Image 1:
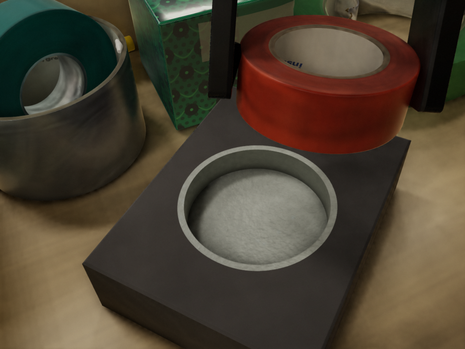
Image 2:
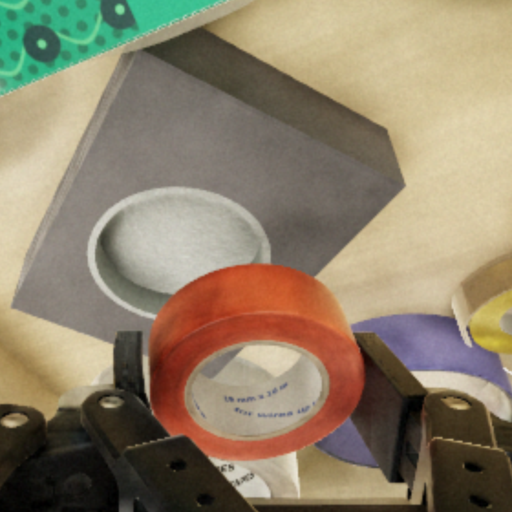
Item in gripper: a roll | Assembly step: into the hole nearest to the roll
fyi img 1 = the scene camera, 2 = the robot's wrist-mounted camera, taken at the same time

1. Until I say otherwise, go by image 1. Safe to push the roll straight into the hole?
Not yet. Swing the roll's back end 4° to the left and 9° toward the viewer, pivoting on its leading end. Move the roll 0.019 m to the left and 0.010 m toward the viewer. Then guide it straight in.
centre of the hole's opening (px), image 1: [256, 201]
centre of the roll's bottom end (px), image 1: [318, 104]
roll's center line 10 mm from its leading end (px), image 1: [323, 76]
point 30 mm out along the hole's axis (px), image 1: [257, 143]
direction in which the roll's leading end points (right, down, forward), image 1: [-0.05, 0.77, 0.63]
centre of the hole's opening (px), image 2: [178, 261]
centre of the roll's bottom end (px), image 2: [246, 343]
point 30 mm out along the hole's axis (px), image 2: [174, 332]
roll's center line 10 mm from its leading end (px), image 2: [251, 369]
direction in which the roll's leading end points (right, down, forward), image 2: [-0.01, -0.63, 0.78]
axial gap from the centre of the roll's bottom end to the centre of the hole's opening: 0.039 m
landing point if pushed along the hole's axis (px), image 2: [241, 246]
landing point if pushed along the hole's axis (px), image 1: [308, 185]
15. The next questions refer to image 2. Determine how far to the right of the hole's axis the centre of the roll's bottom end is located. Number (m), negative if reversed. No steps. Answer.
0.020
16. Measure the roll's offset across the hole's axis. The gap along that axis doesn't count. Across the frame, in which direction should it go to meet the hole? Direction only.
left
